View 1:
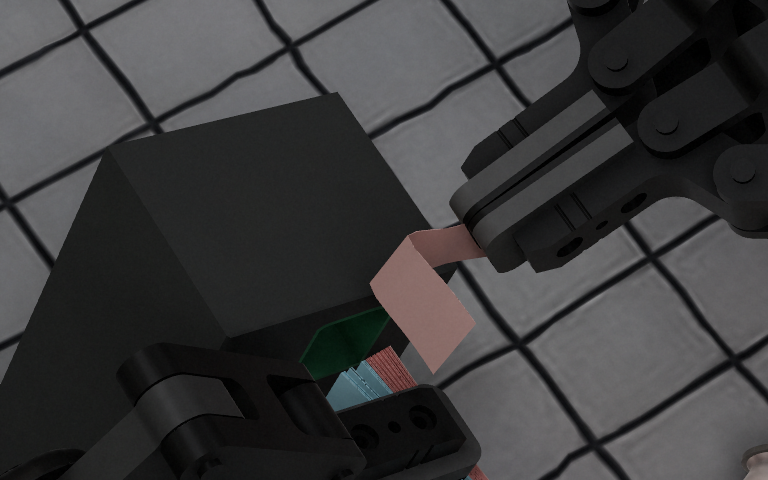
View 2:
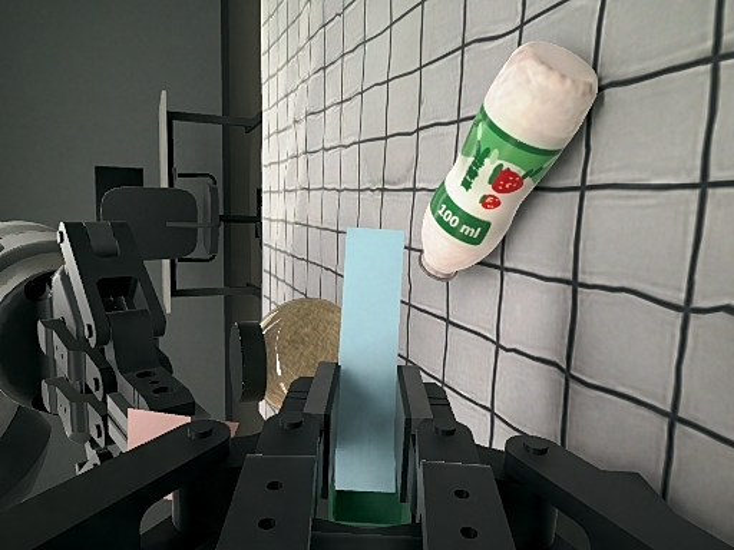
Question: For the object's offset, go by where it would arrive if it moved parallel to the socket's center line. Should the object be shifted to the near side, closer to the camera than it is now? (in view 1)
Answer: No
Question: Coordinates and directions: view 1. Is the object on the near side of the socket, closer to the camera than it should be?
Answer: Yes
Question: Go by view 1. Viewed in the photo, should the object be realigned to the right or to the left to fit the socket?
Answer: Right
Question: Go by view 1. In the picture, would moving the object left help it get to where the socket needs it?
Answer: No
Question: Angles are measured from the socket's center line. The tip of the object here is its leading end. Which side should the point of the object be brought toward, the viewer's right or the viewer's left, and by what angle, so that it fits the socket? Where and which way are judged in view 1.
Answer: The viewer's right, 9°
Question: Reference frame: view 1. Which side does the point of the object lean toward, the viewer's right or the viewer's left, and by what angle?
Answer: The viewer's left, 9°
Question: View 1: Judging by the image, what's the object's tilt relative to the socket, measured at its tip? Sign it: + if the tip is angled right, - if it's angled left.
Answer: -9°
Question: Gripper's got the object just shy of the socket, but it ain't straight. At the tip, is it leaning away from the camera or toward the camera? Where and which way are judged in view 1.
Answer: Toward
